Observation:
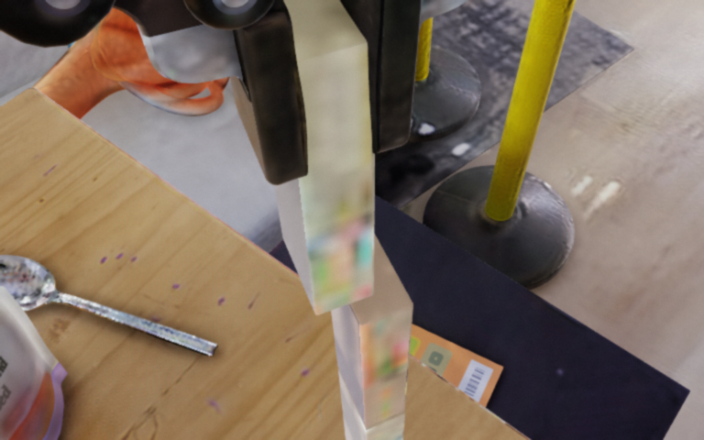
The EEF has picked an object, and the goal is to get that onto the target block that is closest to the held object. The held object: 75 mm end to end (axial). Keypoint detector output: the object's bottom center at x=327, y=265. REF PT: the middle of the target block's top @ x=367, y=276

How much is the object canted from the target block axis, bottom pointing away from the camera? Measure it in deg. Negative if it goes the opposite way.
-1
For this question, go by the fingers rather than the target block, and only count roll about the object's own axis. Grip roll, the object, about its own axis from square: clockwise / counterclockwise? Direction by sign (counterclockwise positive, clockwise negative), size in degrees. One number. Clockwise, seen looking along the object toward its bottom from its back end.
0
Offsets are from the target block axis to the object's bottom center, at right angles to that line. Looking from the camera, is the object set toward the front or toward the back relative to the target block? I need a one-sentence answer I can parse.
It is set toward the front.
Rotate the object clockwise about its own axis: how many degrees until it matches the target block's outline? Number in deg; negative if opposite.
-1
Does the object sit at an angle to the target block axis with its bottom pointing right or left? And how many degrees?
left, 1°
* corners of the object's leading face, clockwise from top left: x=282, y=237, x=337, y=219, x=374, y=295, x=316, y=317
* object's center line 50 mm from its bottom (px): x=313, y=120
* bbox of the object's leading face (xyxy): [282, 219, 374, 317]
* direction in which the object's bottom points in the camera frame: [0.02, 0.60, 0.80]
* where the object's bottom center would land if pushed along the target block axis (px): x=329, y=286
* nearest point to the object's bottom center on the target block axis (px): x=366, y=255
